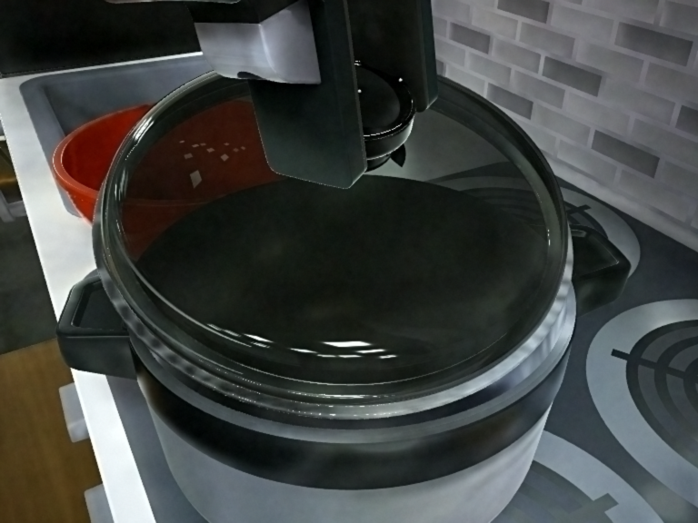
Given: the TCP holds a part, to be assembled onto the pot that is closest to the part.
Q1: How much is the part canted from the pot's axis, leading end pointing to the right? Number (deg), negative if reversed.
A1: -5

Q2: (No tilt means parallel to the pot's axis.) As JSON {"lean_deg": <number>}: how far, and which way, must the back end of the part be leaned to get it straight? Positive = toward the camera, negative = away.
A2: {"lean_deg": -15}

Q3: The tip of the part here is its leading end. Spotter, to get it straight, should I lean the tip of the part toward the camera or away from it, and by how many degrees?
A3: Toward the camera, 15°

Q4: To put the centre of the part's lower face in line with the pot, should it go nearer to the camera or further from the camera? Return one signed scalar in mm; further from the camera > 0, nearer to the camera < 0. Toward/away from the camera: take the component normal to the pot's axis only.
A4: 0

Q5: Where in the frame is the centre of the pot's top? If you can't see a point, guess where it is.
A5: [343, 270]

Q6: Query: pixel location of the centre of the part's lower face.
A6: [338, 211]

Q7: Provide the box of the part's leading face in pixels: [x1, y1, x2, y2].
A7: [94, 79, 568, 420]

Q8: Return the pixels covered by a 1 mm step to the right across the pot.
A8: 3.6

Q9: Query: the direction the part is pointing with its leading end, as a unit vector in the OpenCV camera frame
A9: [-0.09, 0.66, 0.75]

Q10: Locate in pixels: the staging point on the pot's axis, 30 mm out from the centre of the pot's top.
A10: [343, 172]

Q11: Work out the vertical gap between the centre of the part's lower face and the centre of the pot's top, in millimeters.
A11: 19

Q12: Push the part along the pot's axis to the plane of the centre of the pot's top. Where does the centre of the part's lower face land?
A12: [338, 271]

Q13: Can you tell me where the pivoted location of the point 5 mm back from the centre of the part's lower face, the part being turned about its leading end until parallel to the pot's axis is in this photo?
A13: [338, 194]
